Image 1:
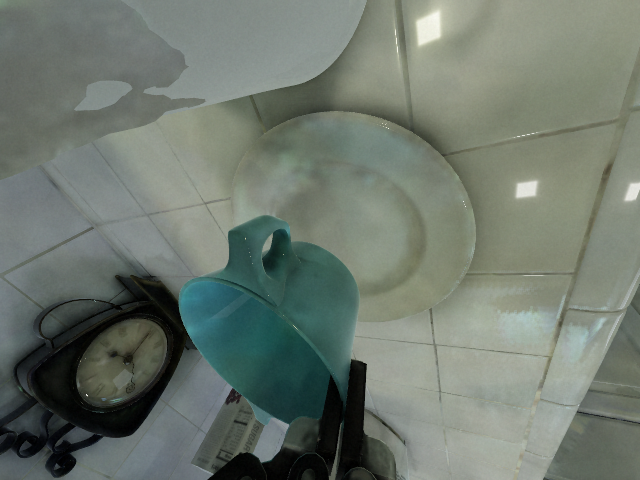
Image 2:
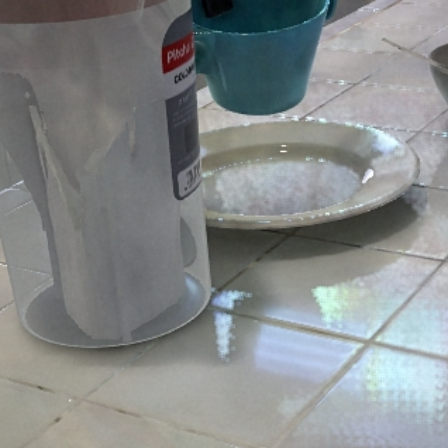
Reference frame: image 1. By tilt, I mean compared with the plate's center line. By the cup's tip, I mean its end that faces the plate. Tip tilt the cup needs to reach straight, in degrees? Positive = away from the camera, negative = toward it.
-2°
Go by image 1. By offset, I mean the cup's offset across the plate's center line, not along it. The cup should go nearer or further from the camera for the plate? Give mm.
Further, 9.1 mm.
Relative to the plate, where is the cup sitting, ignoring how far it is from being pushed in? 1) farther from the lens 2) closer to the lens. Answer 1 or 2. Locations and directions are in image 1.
2
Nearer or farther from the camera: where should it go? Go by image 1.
farther
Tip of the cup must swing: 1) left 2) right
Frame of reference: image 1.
1
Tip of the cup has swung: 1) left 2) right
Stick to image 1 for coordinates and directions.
2
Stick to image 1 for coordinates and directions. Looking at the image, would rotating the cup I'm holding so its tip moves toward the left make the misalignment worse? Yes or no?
No
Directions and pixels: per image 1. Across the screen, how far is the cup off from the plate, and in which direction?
4.5 mm to the left
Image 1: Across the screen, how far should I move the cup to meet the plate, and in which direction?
4.5 mm to the right
